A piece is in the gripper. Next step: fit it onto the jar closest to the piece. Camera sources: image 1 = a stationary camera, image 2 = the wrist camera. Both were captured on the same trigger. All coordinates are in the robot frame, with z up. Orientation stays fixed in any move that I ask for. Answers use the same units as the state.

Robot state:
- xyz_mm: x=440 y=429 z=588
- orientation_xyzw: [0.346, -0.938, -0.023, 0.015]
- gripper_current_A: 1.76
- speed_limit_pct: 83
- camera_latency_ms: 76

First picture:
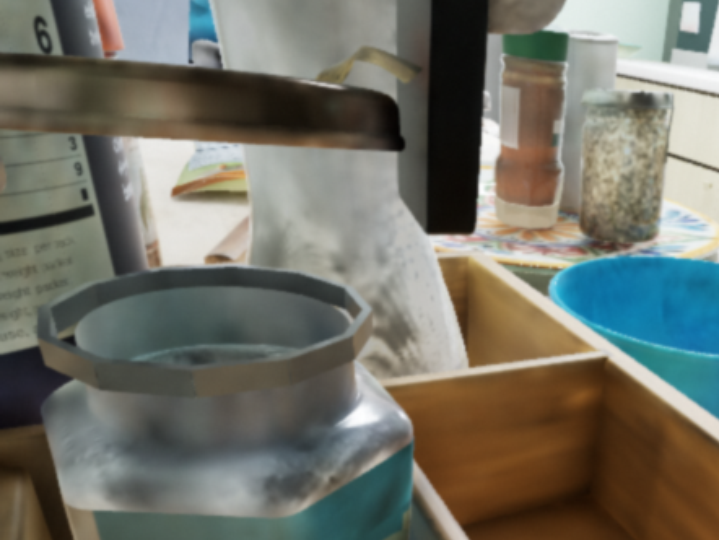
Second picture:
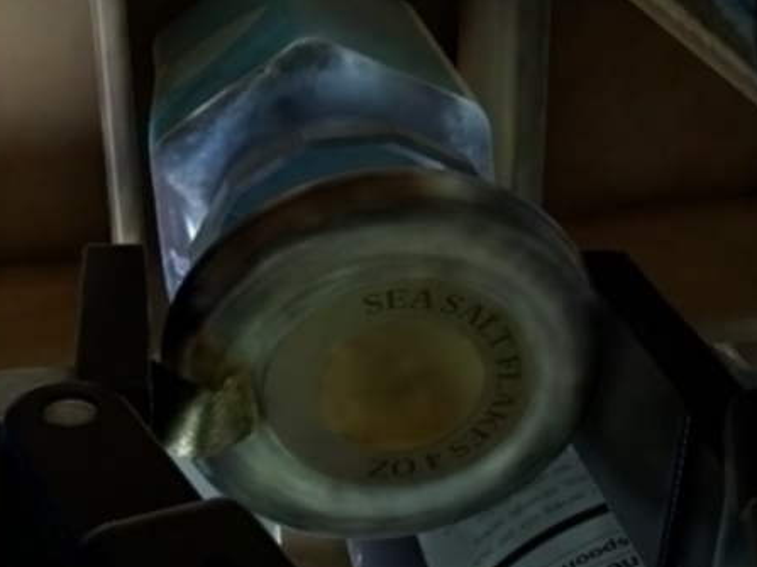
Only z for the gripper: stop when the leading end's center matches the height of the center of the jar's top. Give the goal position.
x=440 y=429 z=564
